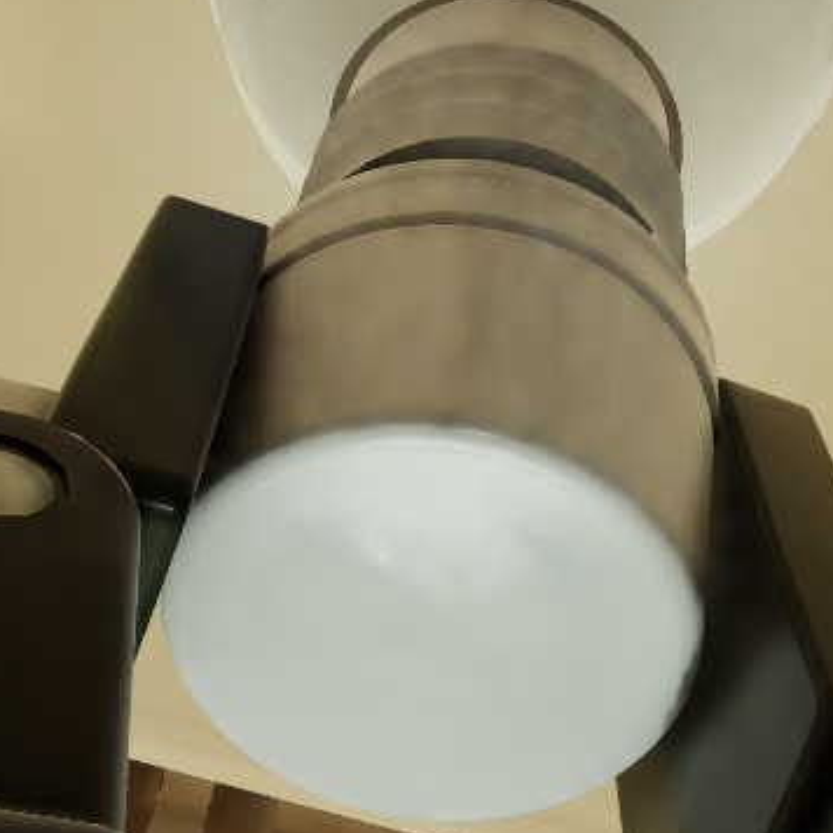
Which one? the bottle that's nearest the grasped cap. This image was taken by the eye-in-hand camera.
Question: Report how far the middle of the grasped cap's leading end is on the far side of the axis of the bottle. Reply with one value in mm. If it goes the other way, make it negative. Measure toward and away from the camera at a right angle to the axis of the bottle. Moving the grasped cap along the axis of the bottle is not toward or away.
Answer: +5

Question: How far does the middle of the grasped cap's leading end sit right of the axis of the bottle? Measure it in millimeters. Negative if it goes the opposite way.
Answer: 0

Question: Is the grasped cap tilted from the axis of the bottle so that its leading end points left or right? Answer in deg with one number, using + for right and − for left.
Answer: -1
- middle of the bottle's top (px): (480, 305)
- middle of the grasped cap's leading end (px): (465, 371)
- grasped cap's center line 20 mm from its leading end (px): (434, 596)
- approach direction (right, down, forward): [0.07, -0.44, 0.89]
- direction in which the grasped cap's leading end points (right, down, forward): [0.06, -0.45, 0.89]
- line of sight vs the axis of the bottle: 35°

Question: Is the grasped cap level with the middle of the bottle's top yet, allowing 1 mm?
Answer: yes
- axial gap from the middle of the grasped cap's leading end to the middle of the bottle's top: 0 mm
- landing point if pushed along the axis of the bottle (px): (466, 367)
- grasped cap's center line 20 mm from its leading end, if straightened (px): (429, 593)
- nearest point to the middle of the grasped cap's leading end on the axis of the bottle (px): (479, 310)
